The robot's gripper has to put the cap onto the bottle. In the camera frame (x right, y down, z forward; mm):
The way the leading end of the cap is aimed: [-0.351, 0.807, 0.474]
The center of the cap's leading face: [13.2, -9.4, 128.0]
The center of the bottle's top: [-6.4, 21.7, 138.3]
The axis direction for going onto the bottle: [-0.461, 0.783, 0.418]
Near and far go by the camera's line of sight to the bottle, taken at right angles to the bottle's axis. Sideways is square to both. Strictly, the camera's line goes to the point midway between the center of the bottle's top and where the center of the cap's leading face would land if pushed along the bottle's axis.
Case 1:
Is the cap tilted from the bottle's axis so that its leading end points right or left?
right

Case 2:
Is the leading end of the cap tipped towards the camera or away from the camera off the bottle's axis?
away

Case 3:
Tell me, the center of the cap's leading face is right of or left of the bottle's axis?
right

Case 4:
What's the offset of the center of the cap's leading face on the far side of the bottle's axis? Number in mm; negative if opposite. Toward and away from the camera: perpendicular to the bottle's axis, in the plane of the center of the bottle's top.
+6.1
